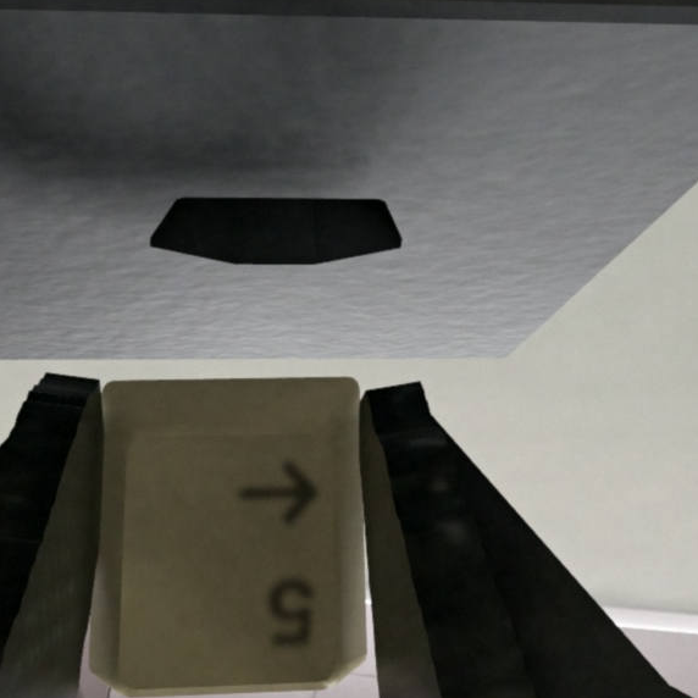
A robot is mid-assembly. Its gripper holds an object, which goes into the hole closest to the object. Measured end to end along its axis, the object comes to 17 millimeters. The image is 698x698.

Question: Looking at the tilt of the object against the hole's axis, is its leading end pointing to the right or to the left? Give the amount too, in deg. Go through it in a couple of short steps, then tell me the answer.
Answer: Leading end at (231, 376)
10 mm back along its center line: (230, 546)
If it were straight, that would be at (227, 547)
The difference has a component of 1.5 px to the right
At about 16.58 px/mm, that's 1.5 / 16.58 = 0.1 mm
Its rear end leans asin(0.1 / 10) = 1° that way, so its leading end points to the left
Answer: 1° left
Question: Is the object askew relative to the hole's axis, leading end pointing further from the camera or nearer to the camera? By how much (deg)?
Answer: 9° nearer
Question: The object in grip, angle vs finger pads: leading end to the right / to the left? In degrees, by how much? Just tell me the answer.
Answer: 0°
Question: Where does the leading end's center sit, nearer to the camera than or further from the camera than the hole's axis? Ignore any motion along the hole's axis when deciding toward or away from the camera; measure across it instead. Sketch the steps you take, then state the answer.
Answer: Leading end at (231, 376), hole at (278, 234)
Gap along the axis ≈ 10.2 mm
Pushed straight in, it lands at (235, 226)
Its miss has a component of 8.0 px nearer to the camera
Scale that way ≈ 4.75 px/mm
Offset = 8.0 / 4.75 = 1.7 mm
Answer: nearer
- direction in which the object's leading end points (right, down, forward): [-0.02, -0.95, 0.32]
